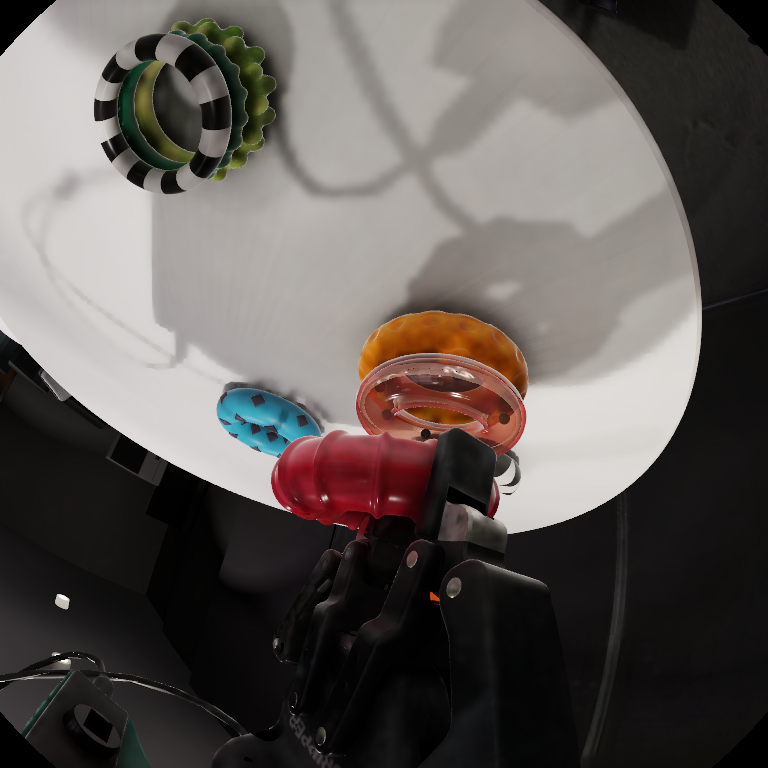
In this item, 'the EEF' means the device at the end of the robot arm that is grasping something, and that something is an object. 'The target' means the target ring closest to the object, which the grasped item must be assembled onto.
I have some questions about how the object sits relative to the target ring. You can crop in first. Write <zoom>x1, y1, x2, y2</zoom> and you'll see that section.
<zoom>220, 190, 620, 590</zoom>
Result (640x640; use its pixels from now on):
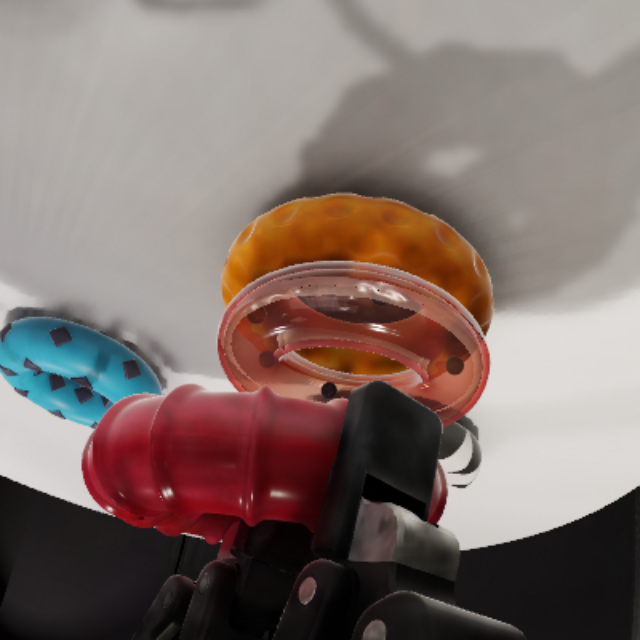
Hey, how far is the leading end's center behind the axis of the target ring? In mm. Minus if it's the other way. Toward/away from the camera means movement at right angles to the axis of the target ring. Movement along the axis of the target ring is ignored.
-2.7
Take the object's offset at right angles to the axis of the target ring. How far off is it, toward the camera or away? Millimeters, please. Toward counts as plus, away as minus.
+2.7 mm
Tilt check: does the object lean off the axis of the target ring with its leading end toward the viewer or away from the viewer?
toward
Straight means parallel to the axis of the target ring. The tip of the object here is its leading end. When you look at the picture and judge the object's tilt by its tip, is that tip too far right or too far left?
The tip is too far left.
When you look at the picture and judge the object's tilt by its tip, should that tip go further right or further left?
The tip should go further right.
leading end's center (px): (269, 432)
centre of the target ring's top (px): (346, 396)
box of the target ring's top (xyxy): [228, 330, 467, 442]
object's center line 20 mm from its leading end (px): (260, 503)
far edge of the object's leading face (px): (268, 465)
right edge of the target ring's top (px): (462, 416)
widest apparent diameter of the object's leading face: 290 px
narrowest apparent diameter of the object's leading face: 86 px
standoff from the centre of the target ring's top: 16.6 mm
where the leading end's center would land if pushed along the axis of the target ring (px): (281, 380)
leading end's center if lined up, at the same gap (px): (337, 449)
